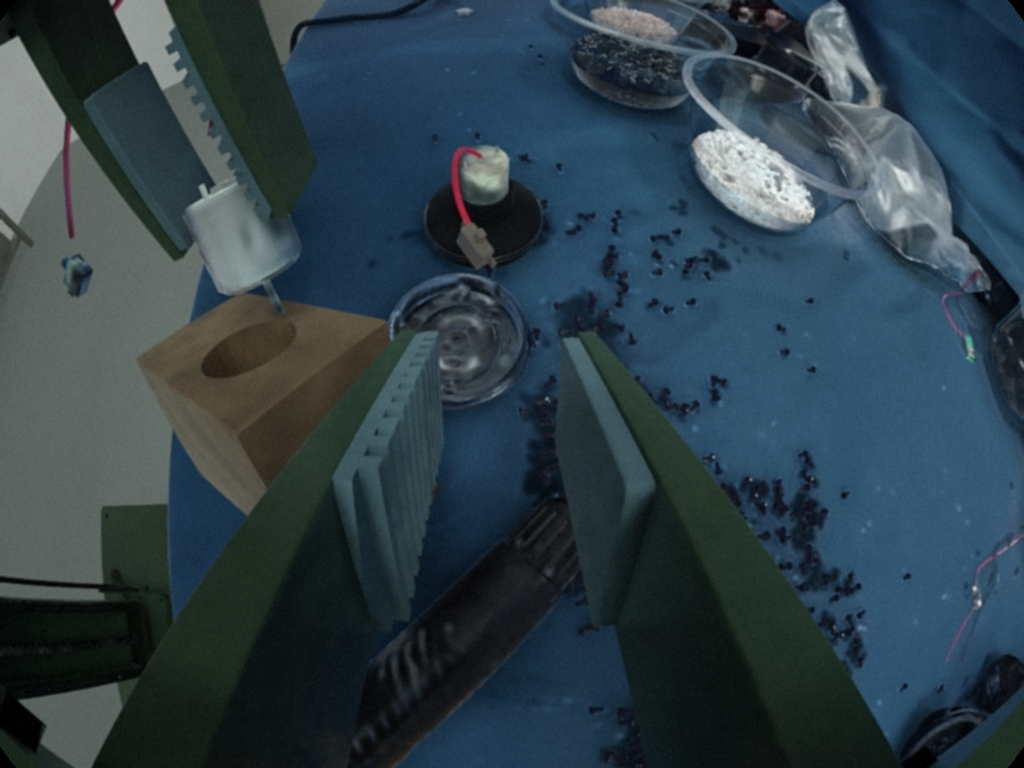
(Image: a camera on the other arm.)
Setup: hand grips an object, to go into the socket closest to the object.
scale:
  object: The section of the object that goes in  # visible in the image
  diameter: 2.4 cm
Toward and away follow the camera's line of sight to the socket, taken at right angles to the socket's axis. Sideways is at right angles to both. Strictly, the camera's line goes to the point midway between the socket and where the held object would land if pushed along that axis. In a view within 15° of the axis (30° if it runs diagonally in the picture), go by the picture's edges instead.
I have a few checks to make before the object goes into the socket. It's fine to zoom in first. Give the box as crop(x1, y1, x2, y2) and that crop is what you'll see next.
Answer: crop(30, 40, 500, 510)
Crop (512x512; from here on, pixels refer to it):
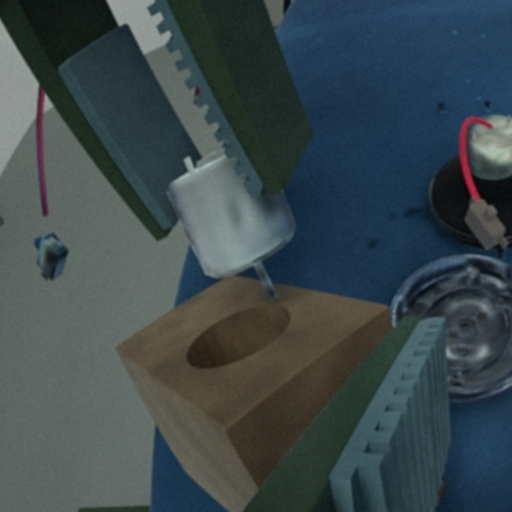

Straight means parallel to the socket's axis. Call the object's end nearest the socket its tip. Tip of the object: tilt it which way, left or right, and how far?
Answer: 8° to the left

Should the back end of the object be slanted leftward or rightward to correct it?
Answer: It should be slanted rightward.

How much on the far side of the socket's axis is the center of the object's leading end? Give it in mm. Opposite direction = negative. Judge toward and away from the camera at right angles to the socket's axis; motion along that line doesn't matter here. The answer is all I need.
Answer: 7.4

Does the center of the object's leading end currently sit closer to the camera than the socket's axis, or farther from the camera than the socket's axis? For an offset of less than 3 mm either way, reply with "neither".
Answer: farther
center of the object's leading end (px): (274,297)
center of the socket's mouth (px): (237,334)
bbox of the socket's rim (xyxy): [186, 305, 290, 368]
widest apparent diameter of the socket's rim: 114 px
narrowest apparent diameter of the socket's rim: 45 px
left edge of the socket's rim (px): (186,357)
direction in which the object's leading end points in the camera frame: [0.17, 0.75, 0.64]
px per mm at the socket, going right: 4.3
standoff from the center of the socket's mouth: 2.1 mm
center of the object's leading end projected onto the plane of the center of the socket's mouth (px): (276,305)
